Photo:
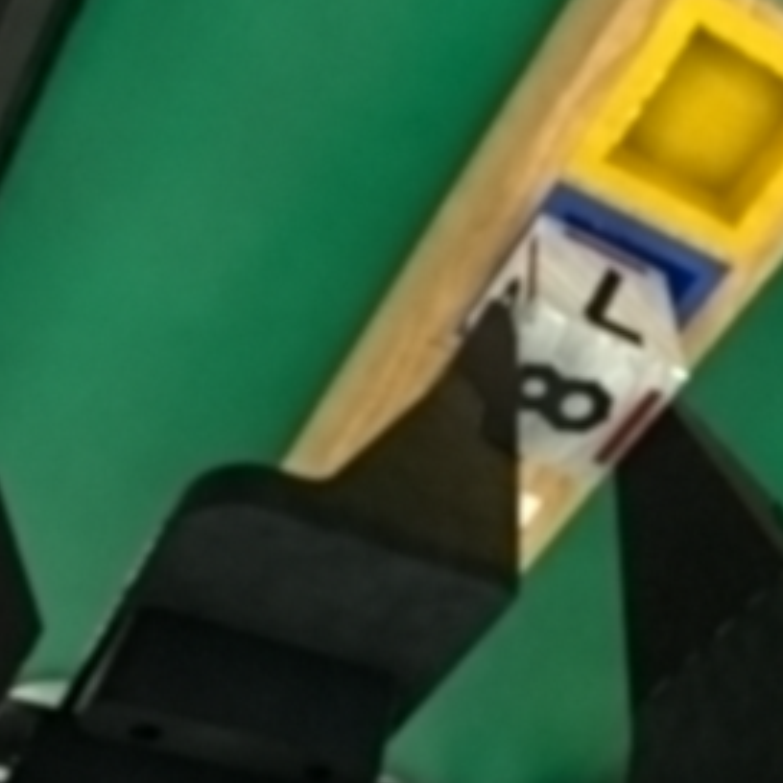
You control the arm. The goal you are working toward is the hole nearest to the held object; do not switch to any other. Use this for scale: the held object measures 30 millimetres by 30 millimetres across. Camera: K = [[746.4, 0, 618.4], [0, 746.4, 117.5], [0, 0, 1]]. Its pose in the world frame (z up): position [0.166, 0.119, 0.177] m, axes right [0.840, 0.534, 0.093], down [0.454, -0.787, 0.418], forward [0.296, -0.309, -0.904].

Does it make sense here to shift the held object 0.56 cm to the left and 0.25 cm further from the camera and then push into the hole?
Not yet. That move goes the wrong way. Shift the held object 0.56 cm to the right and 0.25 cm further from the camera. Then push it straight in.
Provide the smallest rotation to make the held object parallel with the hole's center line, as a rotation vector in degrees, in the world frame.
[0, 1, 0]
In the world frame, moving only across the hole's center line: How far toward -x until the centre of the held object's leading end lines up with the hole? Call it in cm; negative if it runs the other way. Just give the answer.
-0.60
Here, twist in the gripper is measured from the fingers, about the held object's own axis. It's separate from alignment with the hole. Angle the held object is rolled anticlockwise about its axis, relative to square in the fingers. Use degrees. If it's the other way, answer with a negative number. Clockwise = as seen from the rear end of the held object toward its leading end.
-0.4
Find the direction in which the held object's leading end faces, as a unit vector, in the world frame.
[0.02, -0.01, -1.00]
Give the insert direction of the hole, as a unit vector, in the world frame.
[0.00, 0.00, -1.00]
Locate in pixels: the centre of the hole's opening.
(593,300)
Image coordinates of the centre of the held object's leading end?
(566,296)
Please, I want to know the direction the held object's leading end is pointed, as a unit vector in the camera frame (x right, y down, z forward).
[-0.08, -0.40, 0.91]
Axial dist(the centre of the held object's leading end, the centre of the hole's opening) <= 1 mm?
yes
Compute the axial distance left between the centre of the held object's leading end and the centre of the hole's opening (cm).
0.10 cm
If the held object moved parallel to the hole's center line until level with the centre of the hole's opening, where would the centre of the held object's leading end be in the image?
(566,293)
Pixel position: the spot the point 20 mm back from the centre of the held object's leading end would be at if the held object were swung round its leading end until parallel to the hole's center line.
(569,364)
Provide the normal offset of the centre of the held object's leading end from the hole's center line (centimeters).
0.61 cm
